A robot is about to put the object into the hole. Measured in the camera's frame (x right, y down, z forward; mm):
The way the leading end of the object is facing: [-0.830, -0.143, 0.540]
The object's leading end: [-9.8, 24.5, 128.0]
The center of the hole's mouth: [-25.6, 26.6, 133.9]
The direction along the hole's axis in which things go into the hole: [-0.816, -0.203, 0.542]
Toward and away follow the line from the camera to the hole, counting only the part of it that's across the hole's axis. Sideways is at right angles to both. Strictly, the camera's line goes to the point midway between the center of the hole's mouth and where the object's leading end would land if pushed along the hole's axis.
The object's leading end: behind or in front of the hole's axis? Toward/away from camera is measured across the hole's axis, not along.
behind
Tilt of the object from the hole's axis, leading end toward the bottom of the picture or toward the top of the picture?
down
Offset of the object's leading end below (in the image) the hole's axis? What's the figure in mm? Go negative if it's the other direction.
-6.5
